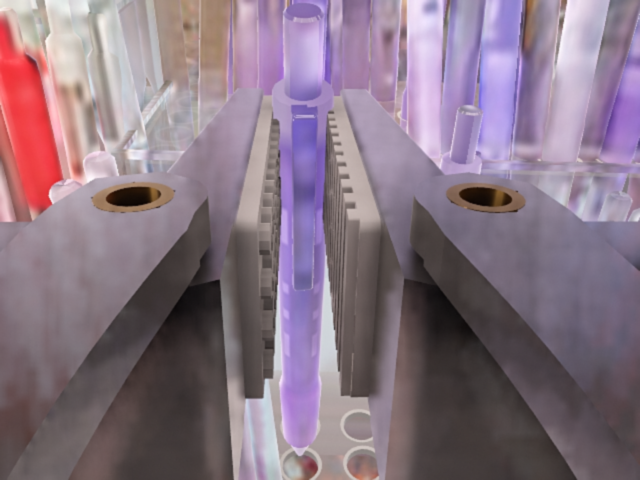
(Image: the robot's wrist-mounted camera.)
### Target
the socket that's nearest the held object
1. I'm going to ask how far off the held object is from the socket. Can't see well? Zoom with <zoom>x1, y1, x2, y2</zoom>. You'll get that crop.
<zoom>240, 340, 380, 480</zoom>
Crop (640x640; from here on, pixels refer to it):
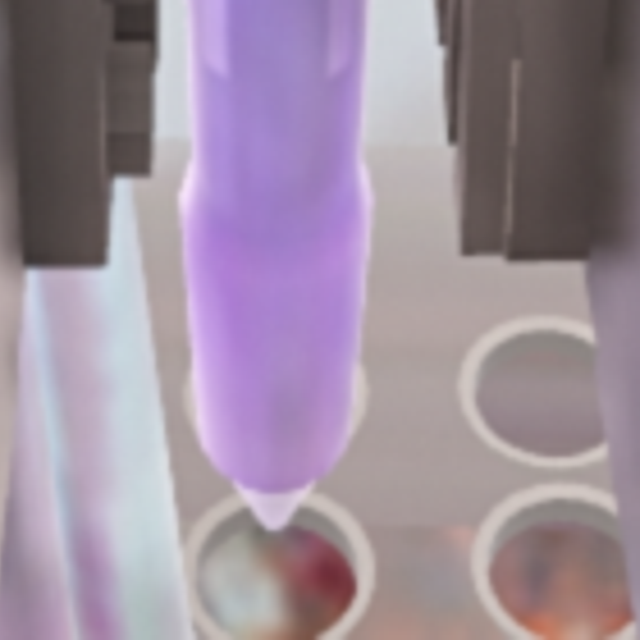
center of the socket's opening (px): (276, 570)
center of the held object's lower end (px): (273, 522)
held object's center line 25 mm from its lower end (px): (275, 352)
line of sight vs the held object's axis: 24°
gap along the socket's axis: 1 mm
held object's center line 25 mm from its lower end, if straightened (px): (275, 287)
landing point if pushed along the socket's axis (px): (273, 531)

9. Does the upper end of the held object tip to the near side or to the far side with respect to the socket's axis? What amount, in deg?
11° to the near side

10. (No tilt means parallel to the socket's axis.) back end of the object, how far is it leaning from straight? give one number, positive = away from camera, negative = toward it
-11°

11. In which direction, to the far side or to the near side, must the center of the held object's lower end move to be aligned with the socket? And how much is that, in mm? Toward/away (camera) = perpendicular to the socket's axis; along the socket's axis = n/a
3 mm to the near side

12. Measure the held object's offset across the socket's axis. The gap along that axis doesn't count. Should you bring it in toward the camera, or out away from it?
In toward the camera
